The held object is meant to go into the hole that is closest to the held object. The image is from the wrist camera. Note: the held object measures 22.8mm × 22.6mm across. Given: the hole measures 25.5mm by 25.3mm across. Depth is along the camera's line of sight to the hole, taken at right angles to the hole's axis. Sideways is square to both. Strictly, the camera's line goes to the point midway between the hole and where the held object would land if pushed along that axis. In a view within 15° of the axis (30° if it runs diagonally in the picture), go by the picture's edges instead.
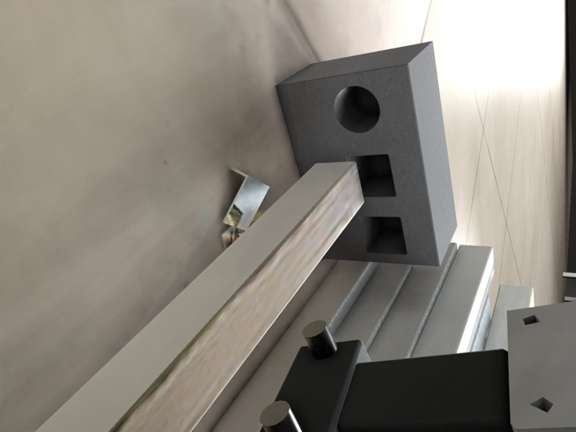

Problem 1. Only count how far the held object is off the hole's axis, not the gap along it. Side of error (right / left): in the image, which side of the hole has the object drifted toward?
Left
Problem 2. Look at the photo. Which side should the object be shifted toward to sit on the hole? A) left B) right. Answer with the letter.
B
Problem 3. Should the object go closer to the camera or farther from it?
Farther
